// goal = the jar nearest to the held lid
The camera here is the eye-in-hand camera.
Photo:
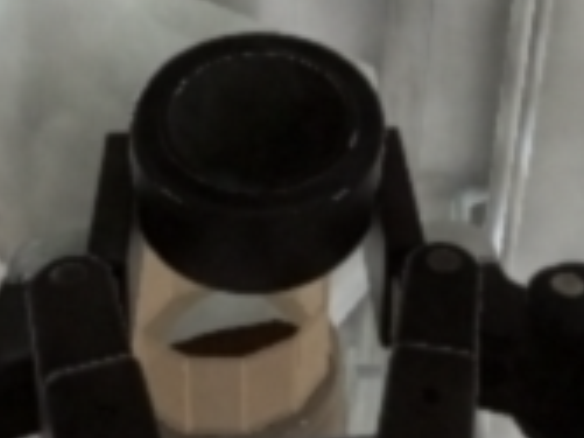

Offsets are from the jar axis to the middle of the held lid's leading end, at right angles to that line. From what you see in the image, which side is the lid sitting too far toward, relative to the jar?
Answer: The right
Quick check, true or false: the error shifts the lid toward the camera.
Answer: False
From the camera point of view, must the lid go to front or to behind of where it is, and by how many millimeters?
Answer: To front, 10 mm
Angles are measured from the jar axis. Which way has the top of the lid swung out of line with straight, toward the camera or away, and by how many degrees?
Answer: Toward the camera, 12°
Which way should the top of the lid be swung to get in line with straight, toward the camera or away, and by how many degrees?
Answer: Away from the camera, 12°
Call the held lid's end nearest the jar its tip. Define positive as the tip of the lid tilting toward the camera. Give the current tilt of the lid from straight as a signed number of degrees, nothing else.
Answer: -12
